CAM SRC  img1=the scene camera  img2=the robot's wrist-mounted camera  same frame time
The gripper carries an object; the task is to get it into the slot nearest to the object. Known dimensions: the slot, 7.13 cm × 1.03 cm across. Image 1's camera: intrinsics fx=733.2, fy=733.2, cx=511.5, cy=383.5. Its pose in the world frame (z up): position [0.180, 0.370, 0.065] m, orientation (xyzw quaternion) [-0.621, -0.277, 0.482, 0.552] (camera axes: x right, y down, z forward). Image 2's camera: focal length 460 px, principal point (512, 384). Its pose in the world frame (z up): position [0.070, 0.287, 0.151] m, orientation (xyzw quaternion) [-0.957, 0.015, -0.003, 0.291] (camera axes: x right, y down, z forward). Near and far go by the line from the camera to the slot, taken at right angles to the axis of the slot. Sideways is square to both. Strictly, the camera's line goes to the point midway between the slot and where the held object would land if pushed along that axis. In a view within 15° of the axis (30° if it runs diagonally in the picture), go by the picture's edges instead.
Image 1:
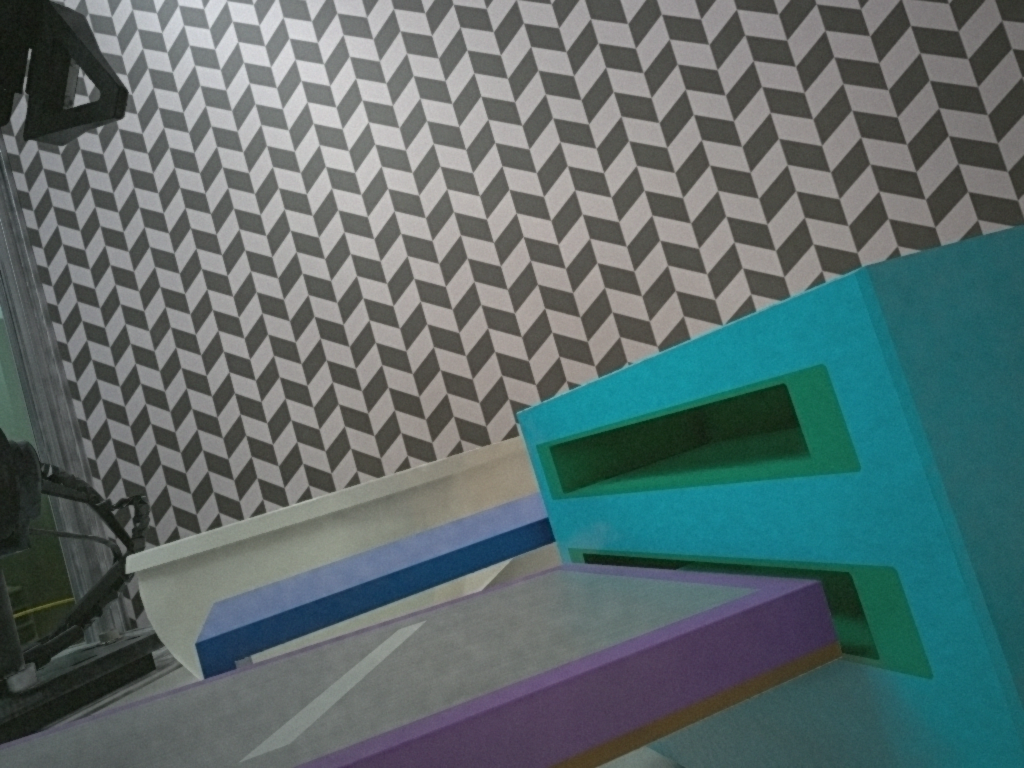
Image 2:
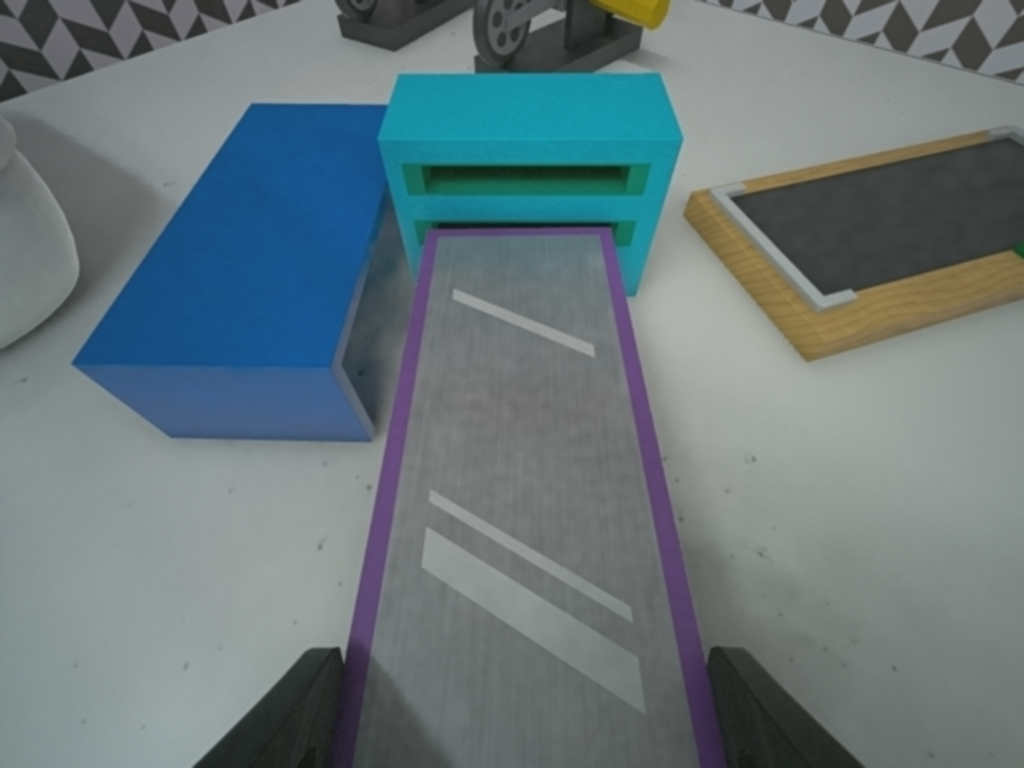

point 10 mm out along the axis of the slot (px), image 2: (524, 250)
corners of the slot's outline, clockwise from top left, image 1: (582, 553), (850, 572), (880, 660), (597, 602)
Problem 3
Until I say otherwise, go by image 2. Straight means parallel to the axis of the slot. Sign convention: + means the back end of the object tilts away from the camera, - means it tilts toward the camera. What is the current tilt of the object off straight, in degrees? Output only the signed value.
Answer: -3
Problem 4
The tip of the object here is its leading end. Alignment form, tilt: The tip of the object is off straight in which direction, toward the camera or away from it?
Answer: The tip is off straight by 3° away from the camera.
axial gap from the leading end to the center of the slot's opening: 2.3 mm
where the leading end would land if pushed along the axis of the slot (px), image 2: (518, 233)
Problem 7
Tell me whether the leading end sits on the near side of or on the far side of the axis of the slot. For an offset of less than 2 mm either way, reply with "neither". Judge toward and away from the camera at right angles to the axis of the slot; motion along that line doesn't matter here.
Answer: neither
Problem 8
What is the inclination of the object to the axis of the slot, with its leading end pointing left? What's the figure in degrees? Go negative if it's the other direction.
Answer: 1
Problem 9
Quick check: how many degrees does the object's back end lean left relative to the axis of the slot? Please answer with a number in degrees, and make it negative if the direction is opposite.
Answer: -1
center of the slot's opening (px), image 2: (524, 233)
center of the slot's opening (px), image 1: (688, 591)
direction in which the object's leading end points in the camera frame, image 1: [0.90, -0.19, 0.38]
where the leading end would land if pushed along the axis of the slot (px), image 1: (680, 591)
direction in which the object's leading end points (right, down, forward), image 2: [0.00, -0.80, 0.60]
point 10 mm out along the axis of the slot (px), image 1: (636, 614)
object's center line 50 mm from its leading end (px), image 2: (519, 331)
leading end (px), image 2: (518, 237)
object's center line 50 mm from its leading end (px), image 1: (361, 707)
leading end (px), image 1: (669, 596)
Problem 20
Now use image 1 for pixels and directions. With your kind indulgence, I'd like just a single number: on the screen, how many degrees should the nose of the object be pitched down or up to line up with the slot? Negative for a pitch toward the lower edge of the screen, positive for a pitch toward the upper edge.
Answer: +3°
